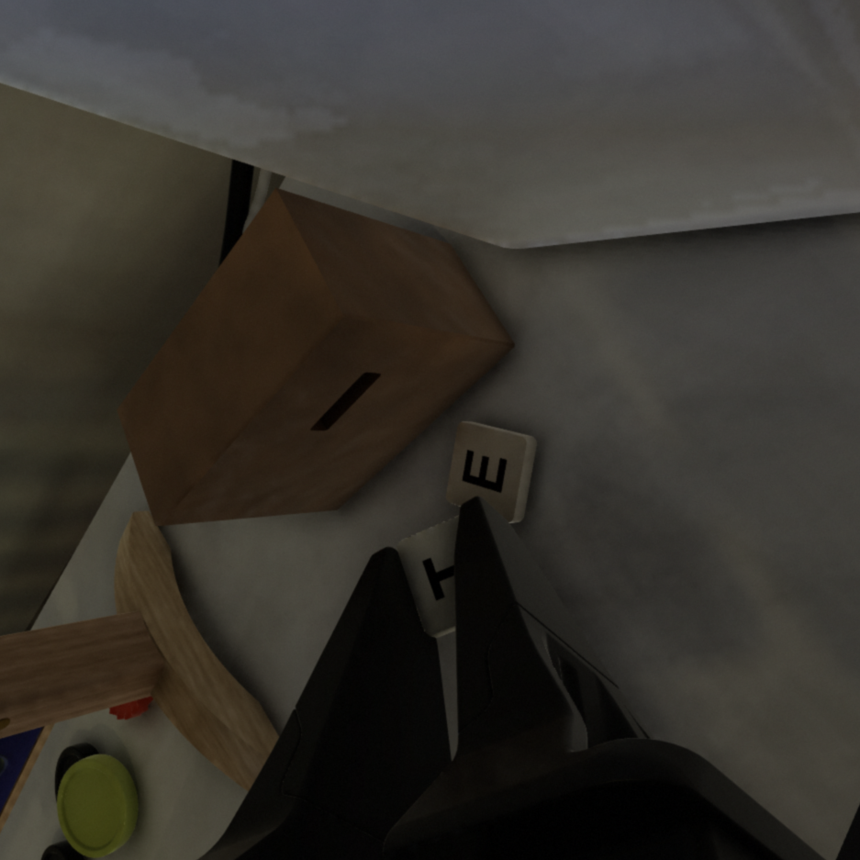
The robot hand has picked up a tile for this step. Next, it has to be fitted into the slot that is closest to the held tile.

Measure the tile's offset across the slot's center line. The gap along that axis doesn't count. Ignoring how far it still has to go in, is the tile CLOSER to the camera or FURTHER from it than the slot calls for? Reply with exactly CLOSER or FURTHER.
FURTHER
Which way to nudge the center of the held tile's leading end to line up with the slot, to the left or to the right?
Left
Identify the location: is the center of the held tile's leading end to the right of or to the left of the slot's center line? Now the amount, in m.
Right, 0.0061 m
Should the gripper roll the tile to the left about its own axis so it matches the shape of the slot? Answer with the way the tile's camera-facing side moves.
Yes
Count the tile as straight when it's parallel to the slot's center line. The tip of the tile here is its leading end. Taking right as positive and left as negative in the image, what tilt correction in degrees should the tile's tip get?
-7°
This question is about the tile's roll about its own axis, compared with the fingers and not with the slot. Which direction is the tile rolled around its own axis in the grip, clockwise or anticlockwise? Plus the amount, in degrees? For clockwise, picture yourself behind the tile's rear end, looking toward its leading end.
Clockwise, 18°
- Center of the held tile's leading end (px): (440, 525)
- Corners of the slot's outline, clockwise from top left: (364, 371), (382, 373), (326, 430), (308, 430)
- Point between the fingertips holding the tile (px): (437, 542)
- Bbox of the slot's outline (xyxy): [308, 371, 382, 430]
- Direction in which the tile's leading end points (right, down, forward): [-0.31, -0.84, 0.45]
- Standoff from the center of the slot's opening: 0.0308 m
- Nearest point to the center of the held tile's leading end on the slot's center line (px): (409, 532)
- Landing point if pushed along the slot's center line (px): (376, 401)
